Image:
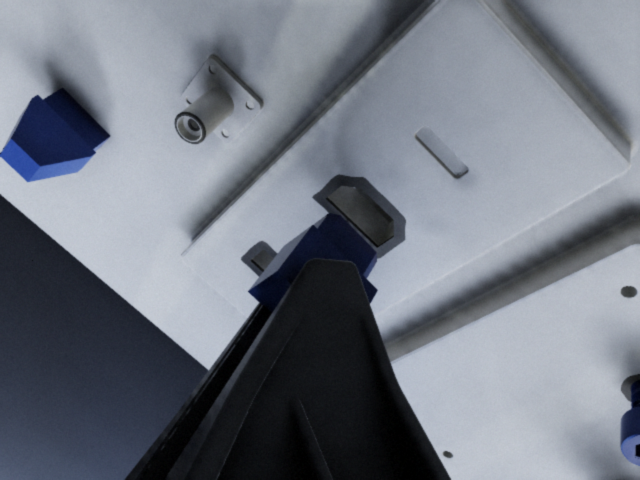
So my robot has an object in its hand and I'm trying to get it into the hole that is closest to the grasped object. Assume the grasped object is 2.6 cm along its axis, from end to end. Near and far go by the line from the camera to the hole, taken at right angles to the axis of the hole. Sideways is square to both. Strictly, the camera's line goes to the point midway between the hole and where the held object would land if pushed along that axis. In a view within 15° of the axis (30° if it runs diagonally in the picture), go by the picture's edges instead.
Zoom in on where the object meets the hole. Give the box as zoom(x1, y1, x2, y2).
zoom(310, 180, 430, 300)
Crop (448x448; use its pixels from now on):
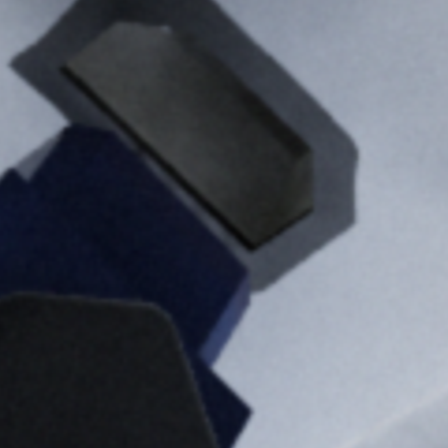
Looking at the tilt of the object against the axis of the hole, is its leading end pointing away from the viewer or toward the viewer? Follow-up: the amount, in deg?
4 degrees toward
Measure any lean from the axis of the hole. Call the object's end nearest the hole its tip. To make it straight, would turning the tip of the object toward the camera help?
No
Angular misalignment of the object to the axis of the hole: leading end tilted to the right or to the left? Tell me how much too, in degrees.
4 degrees right
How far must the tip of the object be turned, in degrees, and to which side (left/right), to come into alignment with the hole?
4 degrees, left
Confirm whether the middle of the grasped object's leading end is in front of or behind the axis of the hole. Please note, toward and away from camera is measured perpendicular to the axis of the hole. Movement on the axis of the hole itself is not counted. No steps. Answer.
Behind
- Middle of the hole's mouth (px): [199, 127]
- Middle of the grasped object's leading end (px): [143, 226]
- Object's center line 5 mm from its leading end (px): [111, 274]
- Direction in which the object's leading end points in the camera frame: [0.43, -0.59, 0.68]
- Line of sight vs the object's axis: 46 degrees
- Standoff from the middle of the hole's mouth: 10 mm
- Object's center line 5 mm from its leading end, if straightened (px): [117, 273]
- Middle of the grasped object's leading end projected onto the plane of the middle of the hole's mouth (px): [190, 143]
